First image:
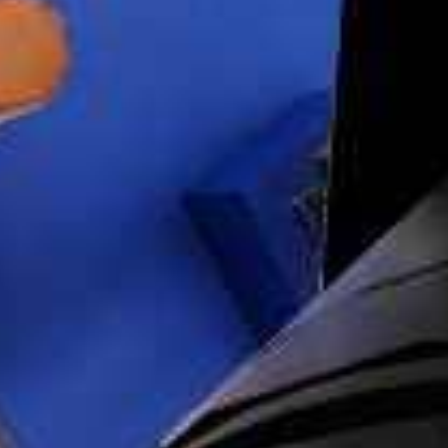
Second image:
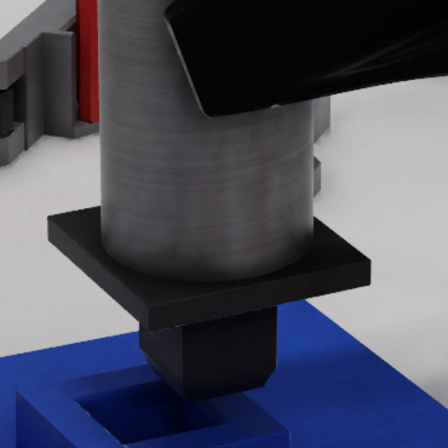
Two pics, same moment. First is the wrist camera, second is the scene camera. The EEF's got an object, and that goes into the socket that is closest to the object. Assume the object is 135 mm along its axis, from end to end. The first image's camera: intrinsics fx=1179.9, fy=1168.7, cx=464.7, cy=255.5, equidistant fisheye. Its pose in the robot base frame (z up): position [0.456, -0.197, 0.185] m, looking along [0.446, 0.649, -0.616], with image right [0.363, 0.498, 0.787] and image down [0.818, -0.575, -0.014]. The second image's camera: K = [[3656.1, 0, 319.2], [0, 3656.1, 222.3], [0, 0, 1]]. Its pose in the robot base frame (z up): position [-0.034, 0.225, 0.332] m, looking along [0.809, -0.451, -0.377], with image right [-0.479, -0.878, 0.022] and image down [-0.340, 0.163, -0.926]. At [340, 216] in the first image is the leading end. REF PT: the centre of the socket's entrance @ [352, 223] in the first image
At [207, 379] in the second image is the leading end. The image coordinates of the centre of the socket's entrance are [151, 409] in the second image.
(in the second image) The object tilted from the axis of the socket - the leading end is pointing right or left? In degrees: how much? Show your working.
Leading end at [207, 379]
50 mm back along its center line: [206, 139]
If it were straight, that would be at [210, 136]
The difference has a component of 3.7 px left
At about 5.35 px/mm, that's 3.7 / 5.35 = 0.7 mm
Its tail end leans asin(0.7 / 50) = 1° that way, so its leading end points right
=> Right, 1°
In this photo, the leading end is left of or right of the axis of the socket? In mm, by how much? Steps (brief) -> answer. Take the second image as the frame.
Leading end at [207, 379], socket at [151, 409]
Gap along the axis ≈ 7.6 mm
Pushed straight in, it lands at [207, 415]
Its miss has a component of 56.0 px right
Scale that way ≈ 5.17 px/mm
Offset = 56.0 / 5.17 = 10.8 mm
=> Right, 10.8 mm
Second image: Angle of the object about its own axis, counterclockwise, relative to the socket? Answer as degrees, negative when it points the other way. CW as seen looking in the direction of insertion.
-1
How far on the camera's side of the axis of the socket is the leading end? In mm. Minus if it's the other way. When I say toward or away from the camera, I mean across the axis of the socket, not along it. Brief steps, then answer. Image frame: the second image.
The second image: leading end at [207, 379], socket at [151, 409]
The first image: leading end at [340, 216], socket at [352, 223]
Let g be the gap along the axis, d the offset away from the second image's camera, and s the offset to the right in the second image
s ≈ 10.8 mm
In the second image it looks 5.9 mm out along the axis: 0.91 g + 0.42 d = 5.9
In the first image it looks -1.3 mm across the axis (down is positive): 1.0 d + 0.09 s = -1.3
Solving: g = 7.5 mm, d = -2.3 mm
=> +2.3
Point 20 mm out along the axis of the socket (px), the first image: [433, 219]
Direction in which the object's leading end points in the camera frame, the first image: [-0.79, 0.04, 0.61]
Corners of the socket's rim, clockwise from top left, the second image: [74, 398], [177, 377], [230, 421], [124, 443]
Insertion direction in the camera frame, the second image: [-0.02, 0.93, 0.38]
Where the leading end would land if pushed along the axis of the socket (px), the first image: [310, 217]
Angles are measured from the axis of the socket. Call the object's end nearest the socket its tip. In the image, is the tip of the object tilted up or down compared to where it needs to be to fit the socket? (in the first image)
down
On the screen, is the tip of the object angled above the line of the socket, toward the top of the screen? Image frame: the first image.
No
